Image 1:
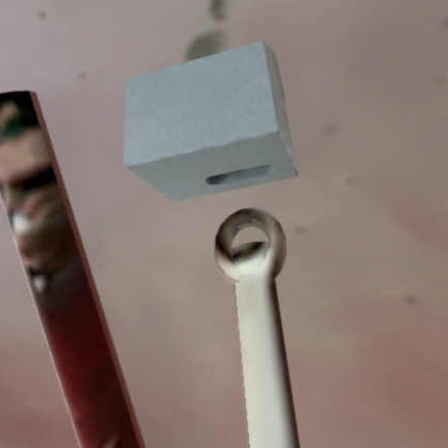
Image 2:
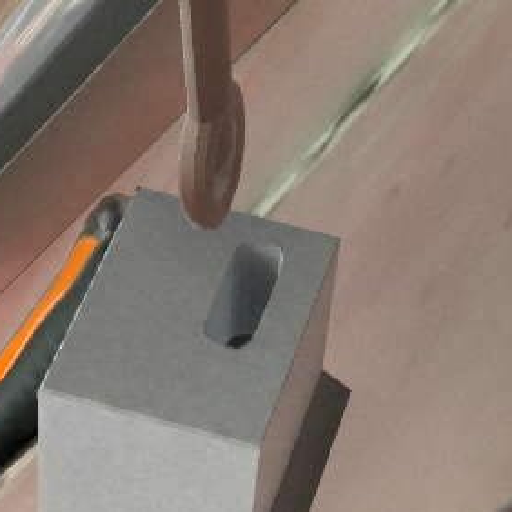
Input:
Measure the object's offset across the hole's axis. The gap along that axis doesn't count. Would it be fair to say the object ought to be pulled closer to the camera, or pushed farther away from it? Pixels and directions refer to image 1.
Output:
pushed
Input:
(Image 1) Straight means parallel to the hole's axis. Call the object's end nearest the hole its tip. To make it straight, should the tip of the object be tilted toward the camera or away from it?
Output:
The tip should be tilted 7° toward the camera.
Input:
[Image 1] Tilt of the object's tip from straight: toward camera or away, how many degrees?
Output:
Away, 7°
